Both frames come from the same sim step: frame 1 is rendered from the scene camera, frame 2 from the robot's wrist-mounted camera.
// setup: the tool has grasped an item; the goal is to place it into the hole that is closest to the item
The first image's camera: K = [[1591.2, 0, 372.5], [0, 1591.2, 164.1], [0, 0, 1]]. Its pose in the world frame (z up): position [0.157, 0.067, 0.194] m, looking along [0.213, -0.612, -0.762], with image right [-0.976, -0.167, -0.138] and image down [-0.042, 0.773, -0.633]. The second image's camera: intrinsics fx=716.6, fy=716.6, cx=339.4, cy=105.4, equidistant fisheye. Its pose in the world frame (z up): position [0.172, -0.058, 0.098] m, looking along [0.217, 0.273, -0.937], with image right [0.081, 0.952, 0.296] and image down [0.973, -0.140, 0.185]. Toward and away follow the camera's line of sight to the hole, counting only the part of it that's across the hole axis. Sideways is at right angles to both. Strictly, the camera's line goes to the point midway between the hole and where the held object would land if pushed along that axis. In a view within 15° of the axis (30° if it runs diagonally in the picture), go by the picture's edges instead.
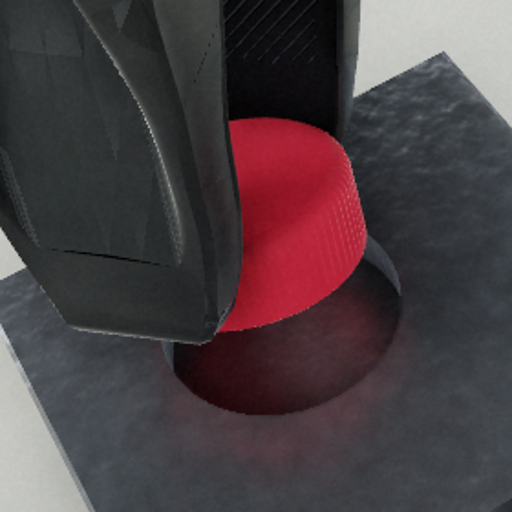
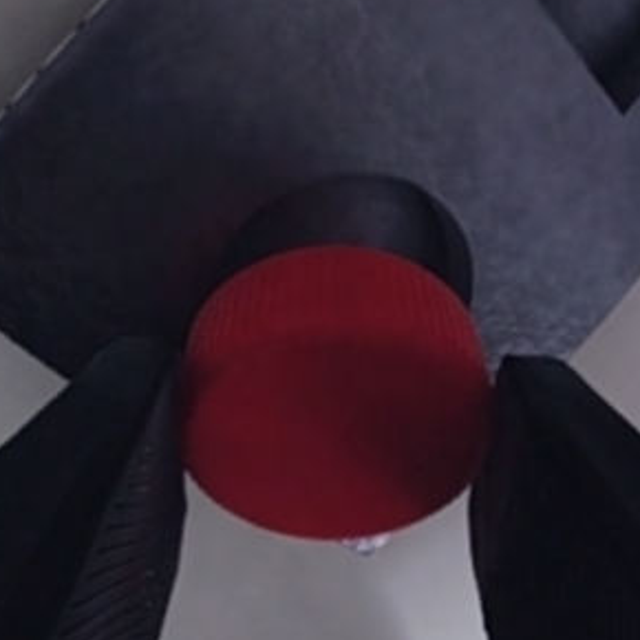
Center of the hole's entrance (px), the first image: x=279, y=308
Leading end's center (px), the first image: x=248, y=254
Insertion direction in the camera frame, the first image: [0.14, 0.63, 0.76]
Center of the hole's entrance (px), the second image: x=346, y=307
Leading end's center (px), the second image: x=333, y=371
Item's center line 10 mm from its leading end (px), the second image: x=335, y=439
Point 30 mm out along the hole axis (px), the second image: x=469, y=476
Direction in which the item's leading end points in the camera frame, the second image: [-0.02, -0.31, 0.95]
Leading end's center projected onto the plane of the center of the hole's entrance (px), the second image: x=317, y=343
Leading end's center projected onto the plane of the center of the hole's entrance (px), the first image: x=257, y=283
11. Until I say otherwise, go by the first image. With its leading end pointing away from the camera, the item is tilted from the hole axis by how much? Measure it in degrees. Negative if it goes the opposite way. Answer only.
-17
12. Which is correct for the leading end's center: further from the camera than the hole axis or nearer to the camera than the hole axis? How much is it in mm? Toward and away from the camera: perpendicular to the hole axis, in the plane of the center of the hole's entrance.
4.9 mm further
